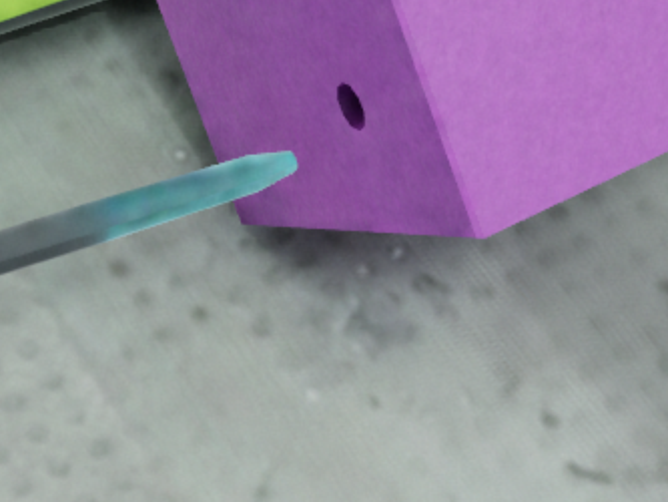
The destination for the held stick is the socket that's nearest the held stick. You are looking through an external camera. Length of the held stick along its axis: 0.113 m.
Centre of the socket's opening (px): [350, 106]
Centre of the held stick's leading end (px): [292, 161]
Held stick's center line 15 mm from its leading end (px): [147, 206]
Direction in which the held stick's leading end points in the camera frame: [0.87, -0.32, 0.38]
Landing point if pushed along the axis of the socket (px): [382, 120]
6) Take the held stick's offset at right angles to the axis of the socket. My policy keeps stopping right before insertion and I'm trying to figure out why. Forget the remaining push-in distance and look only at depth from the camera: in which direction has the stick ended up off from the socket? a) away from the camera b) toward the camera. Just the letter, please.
b
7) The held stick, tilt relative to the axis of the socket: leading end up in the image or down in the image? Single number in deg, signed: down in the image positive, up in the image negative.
+6.2
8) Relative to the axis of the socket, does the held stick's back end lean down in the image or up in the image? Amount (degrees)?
Up, 6.2°
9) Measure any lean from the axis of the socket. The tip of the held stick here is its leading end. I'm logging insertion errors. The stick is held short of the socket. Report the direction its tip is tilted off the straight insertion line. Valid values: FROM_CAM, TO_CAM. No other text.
FROM_CAM
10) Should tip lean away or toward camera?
toward
